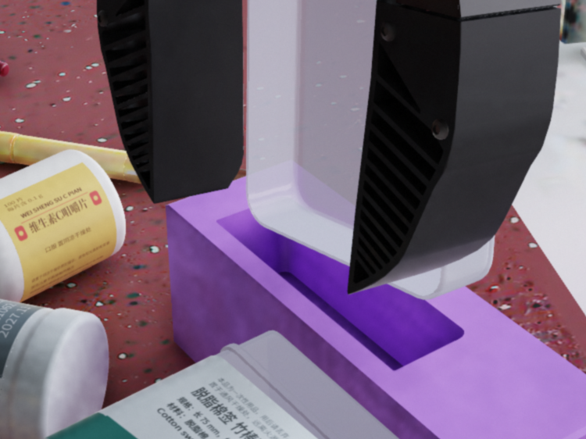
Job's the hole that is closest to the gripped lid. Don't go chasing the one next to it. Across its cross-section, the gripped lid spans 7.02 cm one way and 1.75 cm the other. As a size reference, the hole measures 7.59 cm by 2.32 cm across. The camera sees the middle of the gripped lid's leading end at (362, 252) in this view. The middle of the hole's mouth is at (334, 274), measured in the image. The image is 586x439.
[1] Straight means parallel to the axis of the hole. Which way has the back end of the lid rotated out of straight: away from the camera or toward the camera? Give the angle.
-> Away from the camera, 13°
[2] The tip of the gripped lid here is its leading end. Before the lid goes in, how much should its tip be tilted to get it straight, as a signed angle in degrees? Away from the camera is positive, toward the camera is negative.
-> +13°
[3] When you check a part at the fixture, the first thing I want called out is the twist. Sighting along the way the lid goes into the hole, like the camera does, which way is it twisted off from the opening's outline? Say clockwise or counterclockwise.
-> counterclockwise
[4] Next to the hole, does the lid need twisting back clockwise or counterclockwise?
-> clockwise
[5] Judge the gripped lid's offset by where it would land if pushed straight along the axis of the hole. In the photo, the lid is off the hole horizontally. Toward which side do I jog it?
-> The left side
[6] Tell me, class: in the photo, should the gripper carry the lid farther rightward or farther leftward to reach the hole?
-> It should carry it farther leftward.
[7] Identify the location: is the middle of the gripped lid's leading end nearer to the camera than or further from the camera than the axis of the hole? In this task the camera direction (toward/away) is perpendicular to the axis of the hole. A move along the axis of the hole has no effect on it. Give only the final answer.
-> nearer
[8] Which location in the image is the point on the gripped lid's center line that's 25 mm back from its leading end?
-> (366, 154)
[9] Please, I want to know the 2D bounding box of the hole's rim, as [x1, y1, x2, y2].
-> [214, 193, 470, 371]
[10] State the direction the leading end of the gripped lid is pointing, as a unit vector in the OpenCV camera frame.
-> [-0.02, 0.93, 0.36]
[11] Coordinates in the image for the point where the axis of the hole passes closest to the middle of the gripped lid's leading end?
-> (335, 235)
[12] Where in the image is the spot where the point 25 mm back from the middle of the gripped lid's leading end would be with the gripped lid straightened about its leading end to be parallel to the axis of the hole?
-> (365, 164)
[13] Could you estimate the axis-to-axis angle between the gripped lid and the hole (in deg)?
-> 13
